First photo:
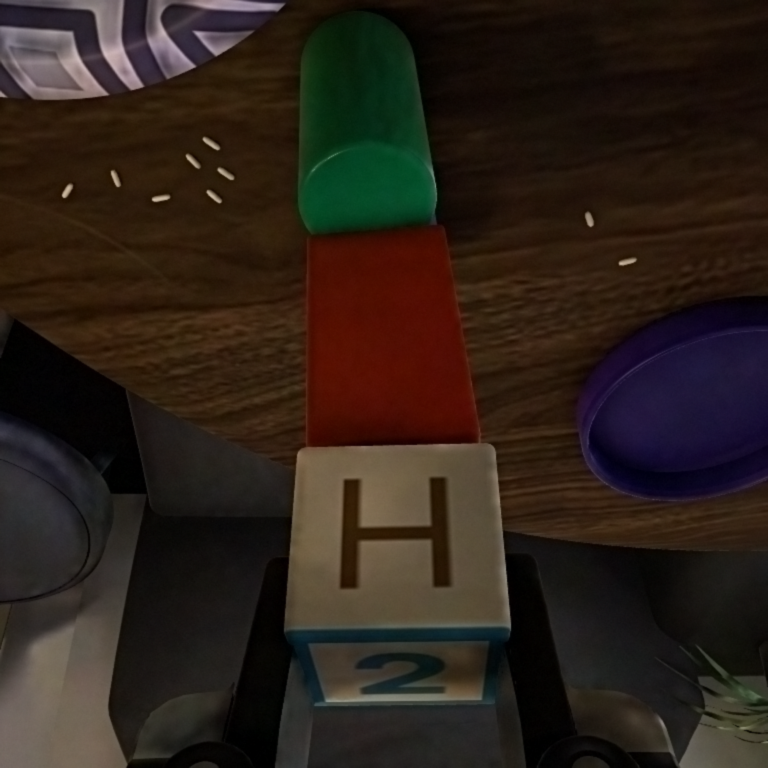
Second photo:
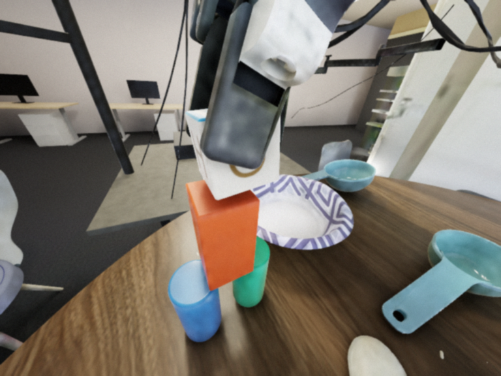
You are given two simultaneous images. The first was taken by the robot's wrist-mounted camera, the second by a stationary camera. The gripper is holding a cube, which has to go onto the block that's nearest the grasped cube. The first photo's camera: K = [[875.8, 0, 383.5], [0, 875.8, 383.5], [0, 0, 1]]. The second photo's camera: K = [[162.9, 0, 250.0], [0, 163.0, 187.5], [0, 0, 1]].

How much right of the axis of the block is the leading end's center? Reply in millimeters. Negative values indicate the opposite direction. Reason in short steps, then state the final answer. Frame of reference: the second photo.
Leading end at (236,176), block at (220,190)
Gap along the axis ≈ 6.2 mm
Pushed straight on, it lands at (236,187)
Its miss has a component of 16.4 px right
Scale that way ≈ 1.98 px/mm
Offset = 16.4 / 1.98 = 8.3 mm
=> 8.3
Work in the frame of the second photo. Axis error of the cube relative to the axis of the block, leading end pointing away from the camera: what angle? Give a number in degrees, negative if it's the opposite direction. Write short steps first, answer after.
If it were straight, the cube would be seen about 61° from end-on
It's seen about 63° from end-on
Its back end leans 63 - 61 = 2° away from the camera, so its leading end points towards the camera
=> -2
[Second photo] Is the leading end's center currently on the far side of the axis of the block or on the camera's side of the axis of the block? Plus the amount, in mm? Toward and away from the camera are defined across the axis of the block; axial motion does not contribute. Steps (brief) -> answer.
The second photo: leading end at (236,176), block at (220,190)
The first photo: leading end at (398,492), block at (397,493)
Let g be the gap along the axis, d the offset away from the second photo's camera, and s the offset to the right in the second photo
s ≈ 8.3 mm
In the second photo it looks 6.4 mm out along the axis: 0.83 g + 0.55 d - 0.03 s = 6.4
In the first photo it looks 0.2 mm across the axis (right is positive): -0.94 d + 0.35 s = 0.2
Solving: g = 6.1 mm, d = 2.9 mm
=> far side, 2.9 mm
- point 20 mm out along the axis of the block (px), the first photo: (405,592)
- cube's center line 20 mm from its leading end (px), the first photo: (399,605)
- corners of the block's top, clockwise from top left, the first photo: (304,447), (482,433), (478,533), (323,545)
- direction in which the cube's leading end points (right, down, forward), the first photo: [0.00, -0.79, 0.61]
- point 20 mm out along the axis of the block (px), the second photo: (218,152)
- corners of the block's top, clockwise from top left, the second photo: (184,182), (236,172), (261,199), (196,218)
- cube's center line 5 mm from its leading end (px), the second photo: (235,167)
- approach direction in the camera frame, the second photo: [-0.04, 0.84, 0.54]
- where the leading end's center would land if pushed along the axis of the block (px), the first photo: (396,463)
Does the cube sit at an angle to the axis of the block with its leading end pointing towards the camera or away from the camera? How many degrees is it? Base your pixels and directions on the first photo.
towards, 5 degrees
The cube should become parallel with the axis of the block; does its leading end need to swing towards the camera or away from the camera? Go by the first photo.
away
